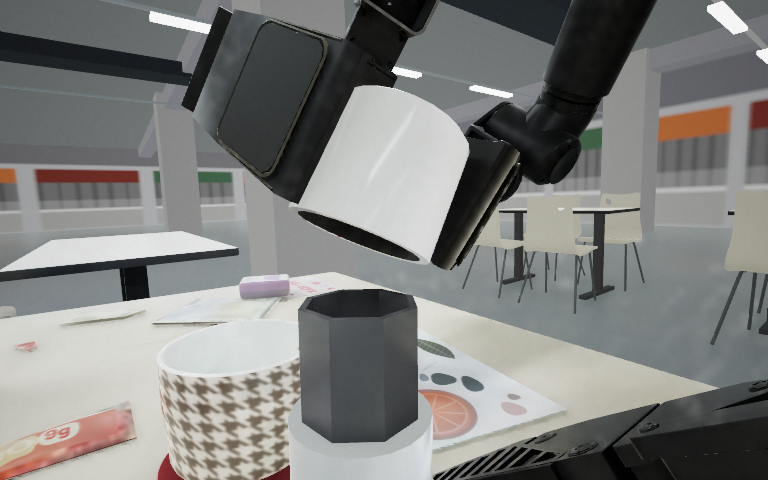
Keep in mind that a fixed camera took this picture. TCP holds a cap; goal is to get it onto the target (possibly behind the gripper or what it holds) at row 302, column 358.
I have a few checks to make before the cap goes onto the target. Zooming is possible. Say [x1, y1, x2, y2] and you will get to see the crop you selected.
[160, 20, 510, 370]
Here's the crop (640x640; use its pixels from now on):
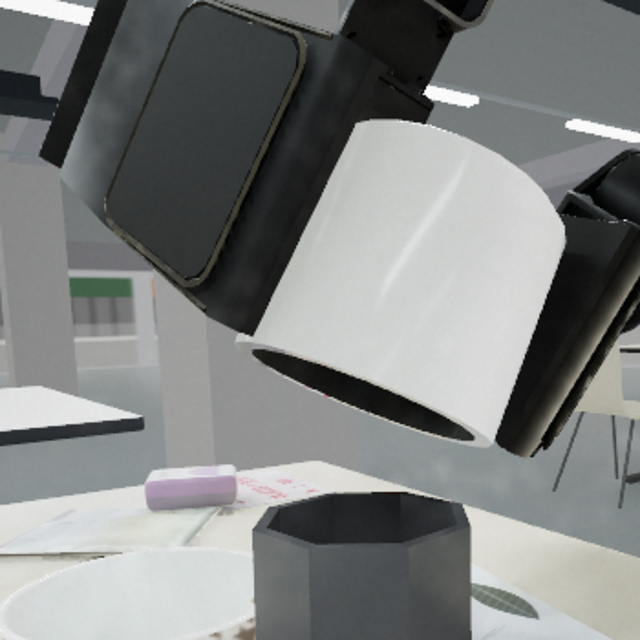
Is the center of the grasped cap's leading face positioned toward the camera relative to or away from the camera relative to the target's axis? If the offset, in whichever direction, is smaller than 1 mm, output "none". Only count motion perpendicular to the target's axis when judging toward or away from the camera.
none
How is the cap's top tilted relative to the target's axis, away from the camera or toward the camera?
away
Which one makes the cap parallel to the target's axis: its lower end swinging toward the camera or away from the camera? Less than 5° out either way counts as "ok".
away
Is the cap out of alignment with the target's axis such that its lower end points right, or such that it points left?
left
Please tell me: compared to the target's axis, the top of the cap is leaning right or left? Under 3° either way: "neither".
right
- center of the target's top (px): (363, 515)
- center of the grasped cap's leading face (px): (363, 397)
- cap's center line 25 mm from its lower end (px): (442, 200)
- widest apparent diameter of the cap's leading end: 277 px
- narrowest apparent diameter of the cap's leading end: 33 px
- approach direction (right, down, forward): [0.01, 0.99, 0.10]
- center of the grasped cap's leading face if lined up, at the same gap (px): (361, 398)
